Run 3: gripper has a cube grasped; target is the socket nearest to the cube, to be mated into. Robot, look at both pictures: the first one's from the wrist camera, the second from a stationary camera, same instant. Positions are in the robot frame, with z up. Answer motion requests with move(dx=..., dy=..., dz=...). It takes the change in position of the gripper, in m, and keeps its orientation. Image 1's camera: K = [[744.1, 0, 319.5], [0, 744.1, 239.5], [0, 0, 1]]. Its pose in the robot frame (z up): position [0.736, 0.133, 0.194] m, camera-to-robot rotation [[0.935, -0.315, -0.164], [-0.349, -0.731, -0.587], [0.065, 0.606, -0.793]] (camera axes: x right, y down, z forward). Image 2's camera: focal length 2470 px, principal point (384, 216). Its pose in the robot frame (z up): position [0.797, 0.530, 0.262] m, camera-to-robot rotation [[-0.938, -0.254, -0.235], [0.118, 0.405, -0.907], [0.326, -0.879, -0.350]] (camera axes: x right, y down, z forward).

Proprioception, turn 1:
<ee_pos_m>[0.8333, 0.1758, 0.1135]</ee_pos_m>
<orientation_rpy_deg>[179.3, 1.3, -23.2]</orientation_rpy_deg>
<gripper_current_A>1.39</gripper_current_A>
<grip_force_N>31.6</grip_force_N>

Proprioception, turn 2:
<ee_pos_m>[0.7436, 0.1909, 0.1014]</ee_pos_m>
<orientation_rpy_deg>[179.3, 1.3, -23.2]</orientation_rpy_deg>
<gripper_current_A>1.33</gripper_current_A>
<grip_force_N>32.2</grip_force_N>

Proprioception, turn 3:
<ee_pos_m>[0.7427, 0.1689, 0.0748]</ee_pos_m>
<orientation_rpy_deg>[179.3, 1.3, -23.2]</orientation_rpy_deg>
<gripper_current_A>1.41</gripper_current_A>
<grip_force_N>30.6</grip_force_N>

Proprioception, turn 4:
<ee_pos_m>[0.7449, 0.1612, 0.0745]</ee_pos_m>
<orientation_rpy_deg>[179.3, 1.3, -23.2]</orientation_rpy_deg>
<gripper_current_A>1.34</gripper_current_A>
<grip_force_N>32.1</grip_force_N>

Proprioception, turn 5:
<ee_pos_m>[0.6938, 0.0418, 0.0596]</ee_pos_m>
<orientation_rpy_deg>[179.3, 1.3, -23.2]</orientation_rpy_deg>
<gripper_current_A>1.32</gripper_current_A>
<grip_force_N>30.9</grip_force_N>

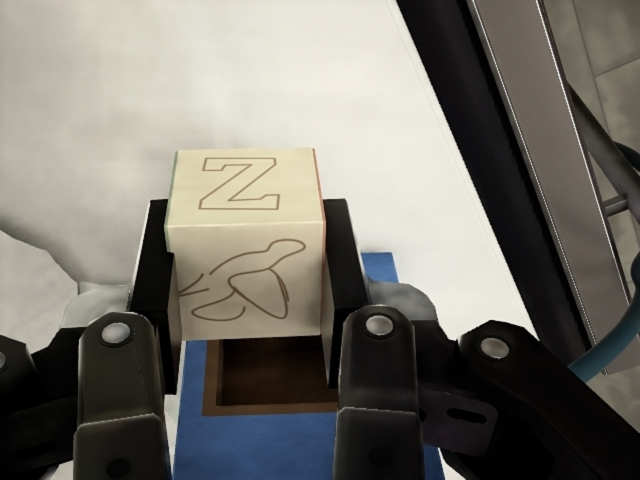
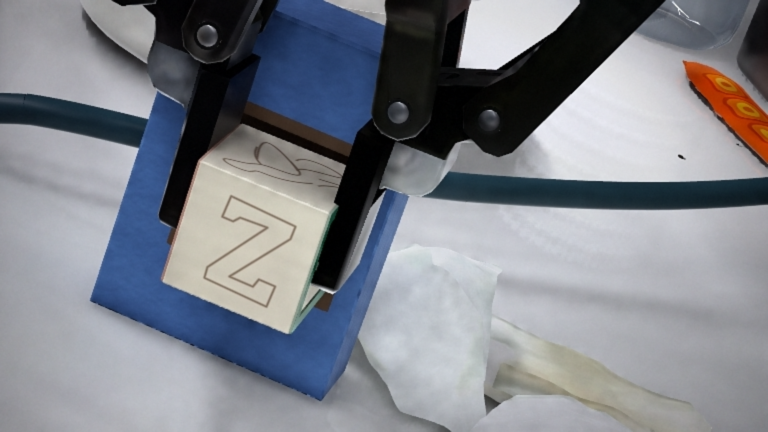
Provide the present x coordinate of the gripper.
0.6938 m
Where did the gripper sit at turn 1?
[0.8333, 0.1758, 0.1135]
